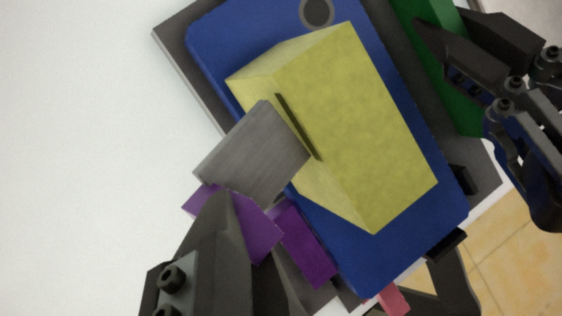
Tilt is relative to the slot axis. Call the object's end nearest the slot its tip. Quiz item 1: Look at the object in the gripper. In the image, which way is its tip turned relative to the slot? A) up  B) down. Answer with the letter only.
A

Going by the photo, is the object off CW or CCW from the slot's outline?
It's off 10° CW.

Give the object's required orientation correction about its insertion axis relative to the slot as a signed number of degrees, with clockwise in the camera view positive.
-10°

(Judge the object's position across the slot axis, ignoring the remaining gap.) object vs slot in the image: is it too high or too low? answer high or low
high

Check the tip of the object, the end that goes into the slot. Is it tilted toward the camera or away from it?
Away from it

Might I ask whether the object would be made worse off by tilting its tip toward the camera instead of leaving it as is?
No

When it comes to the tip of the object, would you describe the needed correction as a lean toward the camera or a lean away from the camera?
Toward
